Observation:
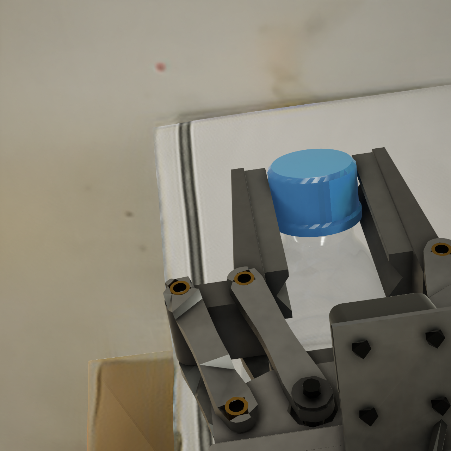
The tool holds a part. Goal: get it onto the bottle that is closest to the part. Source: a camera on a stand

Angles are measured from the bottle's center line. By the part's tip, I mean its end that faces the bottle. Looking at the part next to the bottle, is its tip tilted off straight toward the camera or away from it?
Its tip is tilted off toward the camera.
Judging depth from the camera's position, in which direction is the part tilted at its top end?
Away from the camera's position
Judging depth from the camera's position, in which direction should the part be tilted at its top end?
Toward the camera's position
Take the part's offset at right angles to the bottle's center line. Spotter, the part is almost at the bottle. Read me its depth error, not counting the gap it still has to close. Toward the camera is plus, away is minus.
+5 mm
